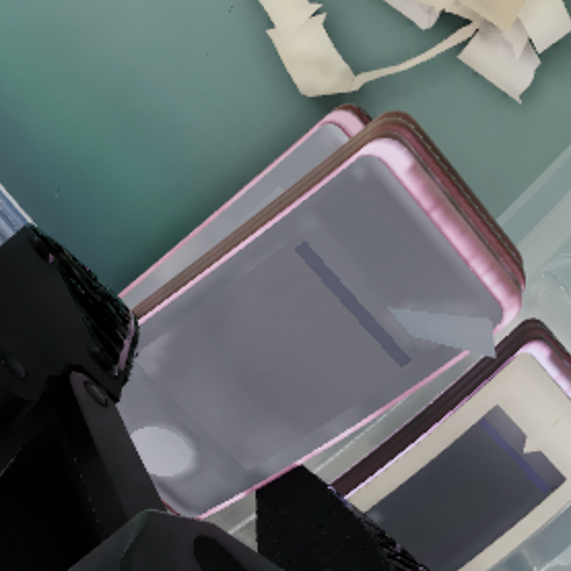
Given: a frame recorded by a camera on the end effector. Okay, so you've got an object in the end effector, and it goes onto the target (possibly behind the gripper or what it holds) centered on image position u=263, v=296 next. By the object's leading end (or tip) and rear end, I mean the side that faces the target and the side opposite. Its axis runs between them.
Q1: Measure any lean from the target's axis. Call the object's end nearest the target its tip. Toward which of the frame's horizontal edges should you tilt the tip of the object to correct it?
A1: Toward the bottom edge

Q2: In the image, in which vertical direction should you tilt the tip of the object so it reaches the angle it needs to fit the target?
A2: Down

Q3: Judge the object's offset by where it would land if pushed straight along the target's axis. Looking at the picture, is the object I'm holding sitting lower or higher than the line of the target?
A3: lower

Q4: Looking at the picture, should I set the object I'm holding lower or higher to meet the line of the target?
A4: higher

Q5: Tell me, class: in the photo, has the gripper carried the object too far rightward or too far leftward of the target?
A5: It has carried it too far rightward.

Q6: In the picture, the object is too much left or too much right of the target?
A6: Too much right

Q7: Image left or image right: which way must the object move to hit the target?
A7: Image left
